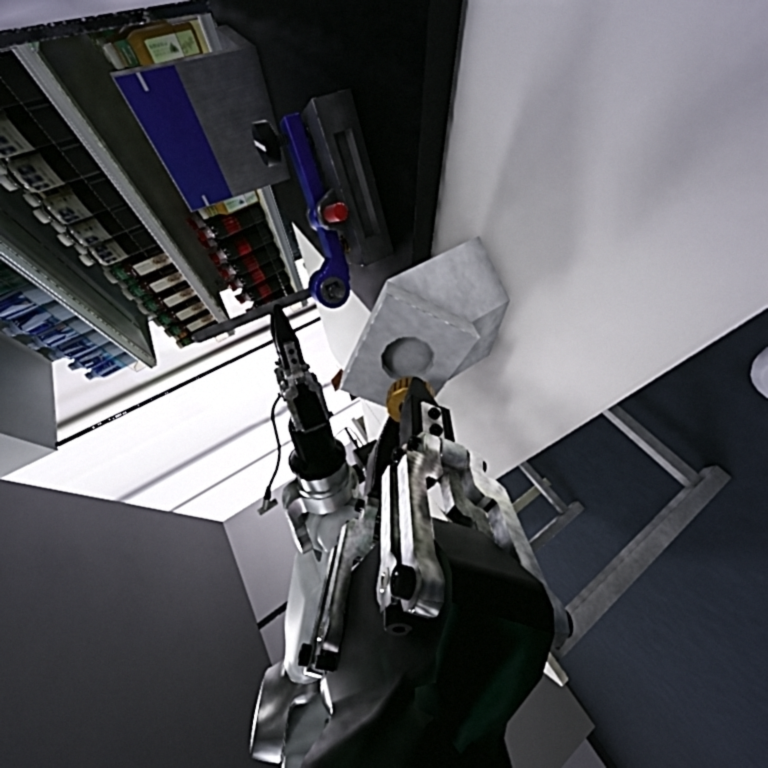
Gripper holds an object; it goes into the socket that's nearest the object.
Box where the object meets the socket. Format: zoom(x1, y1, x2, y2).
zoom(350, 300, 470, 420)
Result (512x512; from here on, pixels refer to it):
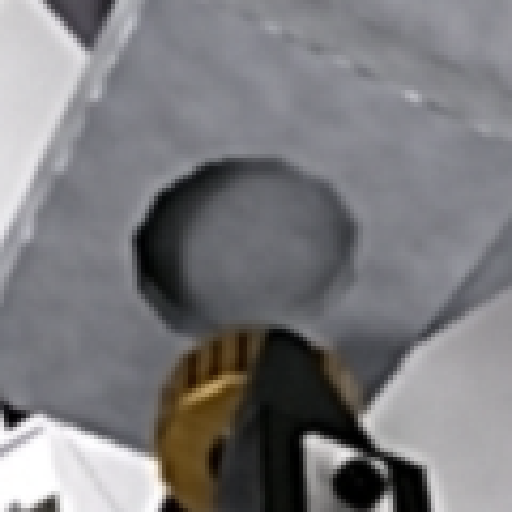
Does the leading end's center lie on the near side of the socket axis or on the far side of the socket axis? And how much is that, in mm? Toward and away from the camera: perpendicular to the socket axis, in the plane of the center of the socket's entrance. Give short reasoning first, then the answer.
Leading end at (258, 408), socket at (245, 259)
Gap along the axis ≈ 18.4 mm
Pushed straight in, it lands at (252, 335)
Its miss has a component of 76.5 px to the far side
Scale that way ≈ 5.51 px/mm
Offset = 76.5 / 5.51 = 13.9 mm
Final answer: Far side, 13.9 mm
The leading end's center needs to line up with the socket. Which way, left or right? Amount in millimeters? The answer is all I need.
Left, 0.1 mm
